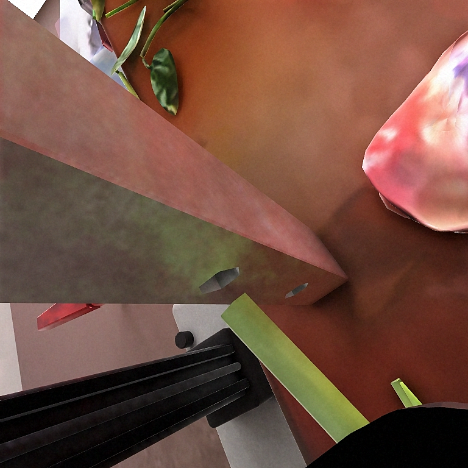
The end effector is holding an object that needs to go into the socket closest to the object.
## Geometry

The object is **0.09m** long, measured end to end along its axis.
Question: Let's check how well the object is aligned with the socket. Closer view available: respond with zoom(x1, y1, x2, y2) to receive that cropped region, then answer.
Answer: zoom(100, 200, 320, 420)
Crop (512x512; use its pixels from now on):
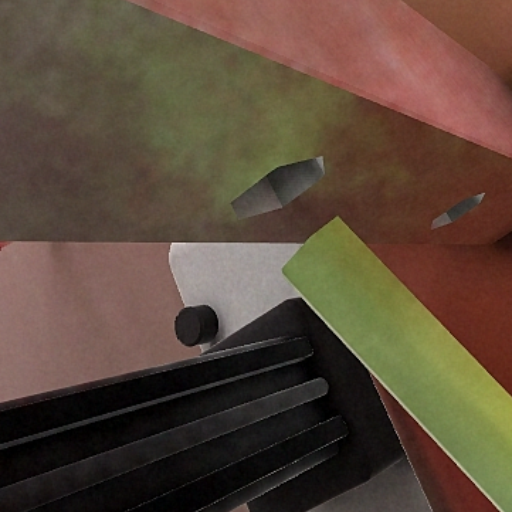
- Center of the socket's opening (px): (279, 188)
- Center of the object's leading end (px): (309, 245)
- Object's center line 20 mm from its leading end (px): (468, 423)
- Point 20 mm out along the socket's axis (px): (385, 389)
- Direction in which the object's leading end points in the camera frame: [-0.67, -0.68, 0.29]
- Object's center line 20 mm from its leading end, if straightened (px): (423, 462)
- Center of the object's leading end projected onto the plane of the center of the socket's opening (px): (279, 189)
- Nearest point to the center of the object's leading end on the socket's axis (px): (309, 244)
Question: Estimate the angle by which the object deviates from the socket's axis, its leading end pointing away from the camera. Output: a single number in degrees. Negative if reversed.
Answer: -6
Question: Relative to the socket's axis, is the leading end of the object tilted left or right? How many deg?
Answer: Left, 14°
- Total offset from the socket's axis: 0.3 mm
